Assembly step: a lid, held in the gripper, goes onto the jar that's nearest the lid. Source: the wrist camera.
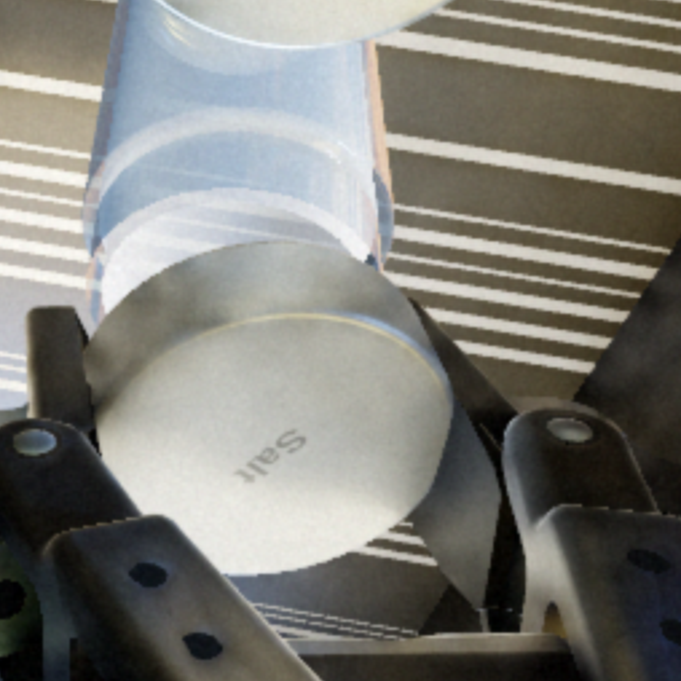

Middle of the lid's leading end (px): (249, 381)
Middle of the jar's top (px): (233, 242)
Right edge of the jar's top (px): (390, 245)
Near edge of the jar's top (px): (236, 121)
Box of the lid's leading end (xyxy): [75, 238, 423, 502]
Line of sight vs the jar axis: 43.1°

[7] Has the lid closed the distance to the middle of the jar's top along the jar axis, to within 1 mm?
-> No
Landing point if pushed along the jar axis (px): (251, 258)

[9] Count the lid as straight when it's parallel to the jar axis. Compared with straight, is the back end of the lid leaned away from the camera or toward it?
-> Toward the camera

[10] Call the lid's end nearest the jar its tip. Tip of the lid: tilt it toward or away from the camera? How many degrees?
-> Toward, 7.8°

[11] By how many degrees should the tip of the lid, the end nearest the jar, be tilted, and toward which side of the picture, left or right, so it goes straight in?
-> 11.4° to the right

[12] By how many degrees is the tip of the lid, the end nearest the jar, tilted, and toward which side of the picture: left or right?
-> 11.4° to the left

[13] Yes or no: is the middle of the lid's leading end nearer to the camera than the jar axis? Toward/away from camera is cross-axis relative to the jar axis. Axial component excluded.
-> No
